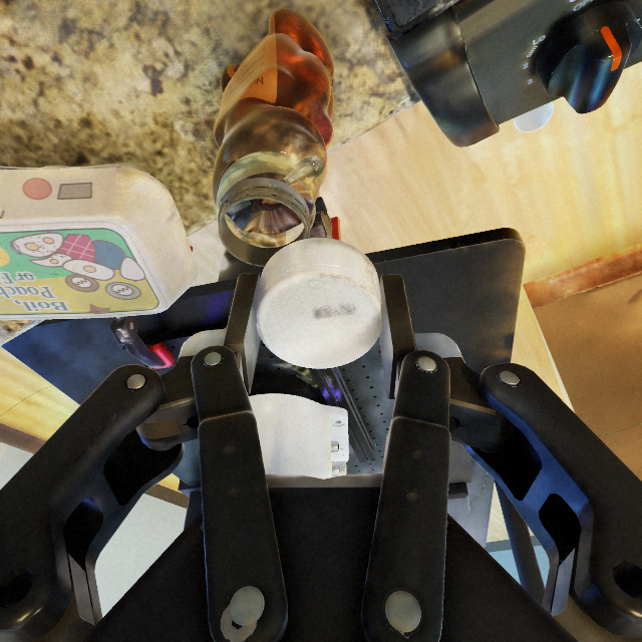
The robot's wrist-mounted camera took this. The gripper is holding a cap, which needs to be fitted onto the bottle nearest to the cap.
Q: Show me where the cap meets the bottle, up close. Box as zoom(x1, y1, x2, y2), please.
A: zoom(150, 70, 490, 410)
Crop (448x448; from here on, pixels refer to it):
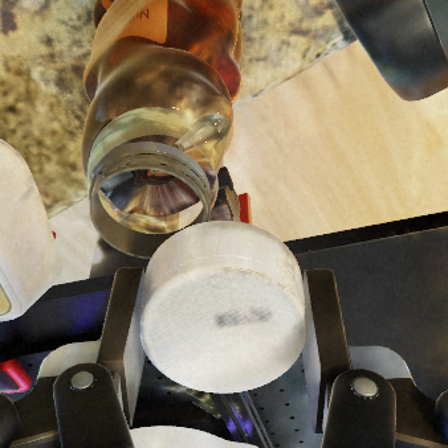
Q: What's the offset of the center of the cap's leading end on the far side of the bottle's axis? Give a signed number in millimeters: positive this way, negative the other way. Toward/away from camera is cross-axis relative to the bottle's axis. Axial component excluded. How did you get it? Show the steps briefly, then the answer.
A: Leading end at [223, 289], bottle at [149, 216]
Gap along the axis ≈ 24.7 mm
Pushed straight on, it lands at [222, 226]
Its miss has a component of 5.5 px further from the camera
Scale that way ≈ 2.73 px/mm
Offset = 5.5 / 2.73 = 2.0 mm
Answer: 2.0
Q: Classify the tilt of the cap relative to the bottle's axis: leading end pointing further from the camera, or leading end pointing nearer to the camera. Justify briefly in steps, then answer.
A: If it were straight, the cap would be seen about 46° from end-on
It's seen about 36° from end-on
Its tail end leans 46 - 36 = 10° nearer to the camera, so its leading end points further from the camera
Answer: Further
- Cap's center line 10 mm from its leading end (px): [223, 313]
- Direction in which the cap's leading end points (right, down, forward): [-0.01, -0.64, 0.77]
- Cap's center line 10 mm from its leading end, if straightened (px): [223, 318]
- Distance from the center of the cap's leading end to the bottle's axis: 21.0 mm
